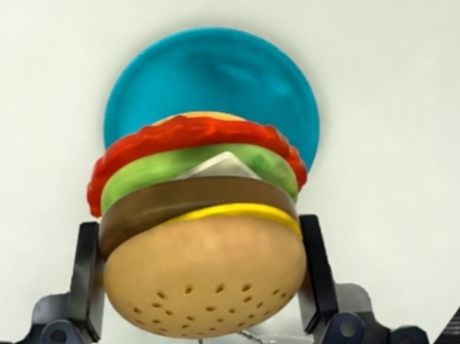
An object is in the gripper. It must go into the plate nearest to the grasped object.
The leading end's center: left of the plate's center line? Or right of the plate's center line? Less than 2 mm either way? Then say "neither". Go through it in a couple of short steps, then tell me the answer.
Leading end at [193, 165], plate at [212, 137]
Gap along the axis ≈ 29.7 mm
Pushed straight in, it lands at [191, 140]
Its miss has a component of 21.2 px left
Scale that way ≈ 2.2 px/mm
Offset = 21.2 / 2.2 = 9.6 mm
Answer: left
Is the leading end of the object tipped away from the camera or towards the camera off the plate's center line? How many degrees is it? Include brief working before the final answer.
If it were straight, the object would be seen about 22° from end-on
It's seen about 53° from end-on
Its tail end leans 53 - 22 = 31° away from the camera, so its leading end points towards the camera
Answer: 31° towards
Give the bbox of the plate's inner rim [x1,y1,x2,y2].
[107, 34, 312, 226]
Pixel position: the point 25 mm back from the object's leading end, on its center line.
[202, 220]
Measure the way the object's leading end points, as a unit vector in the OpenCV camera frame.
[-0.12, -0.87, 0.48]
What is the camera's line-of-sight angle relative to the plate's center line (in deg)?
19
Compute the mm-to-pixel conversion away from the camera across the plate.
2.1
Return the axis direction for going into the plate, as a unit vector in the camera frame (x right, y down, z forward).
[-0.05, -0.51, 0.86]
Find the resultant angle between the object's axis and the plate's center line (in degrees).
31
